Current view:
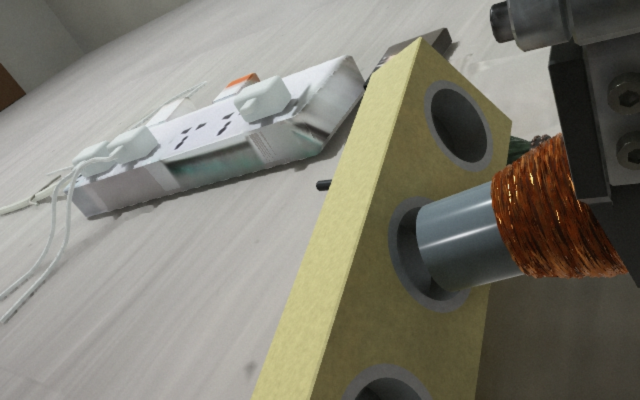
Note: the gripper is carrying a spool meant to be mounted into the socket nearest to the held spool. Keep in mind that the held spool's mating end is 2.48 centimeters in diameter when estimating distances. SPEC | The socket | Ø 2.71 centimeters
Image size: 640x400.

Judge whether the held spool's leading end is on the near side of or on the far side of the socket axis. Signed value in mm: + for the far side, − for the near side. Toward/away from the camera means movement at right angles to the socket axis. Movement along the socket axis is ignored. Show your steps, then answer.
Leading end at (441, 247), socket at (432, 252)
Gap along the axis ≈ 3.7 mm
Pushed straight in, it lands at (431, 250)
Its miss has a component of 0.5 px to the near side
Scale that way ≈ 2.33 px/mm
Offset = 0.5 / 2.33 = 0.2 mm
Final answer: -0.2
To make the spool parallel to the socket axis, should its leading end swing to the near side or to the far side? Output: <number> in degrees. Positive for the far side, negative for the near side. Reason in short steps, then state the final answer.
Leading end at (441, 247)
30 mm back along its center line: (548, 214)
If it were straight, that would be at (536, 213)
The difference has a component of 14.0 px to the far side
At about 2.16 px/mm, that's 14.0 / 2.16 = 6.5 mm
Its back end leans asin(6.5 / 30) = 13° that way, so its leading end points to the near side
Final answer: +13
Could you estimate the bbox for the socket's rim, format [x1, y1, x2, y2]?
[396, 206, 465, 300]
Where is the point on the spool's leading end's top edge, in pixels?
(426, 204)
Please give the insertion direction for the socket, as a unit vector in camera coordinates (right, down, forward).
[-0.58, 0.33, 0.75]
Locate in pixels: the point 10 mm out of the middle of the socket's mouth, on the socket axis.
(460, 242)
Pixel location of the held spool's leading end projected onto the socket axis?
(442, 249)
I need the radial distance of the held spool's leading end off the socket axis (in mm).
0.6 mm
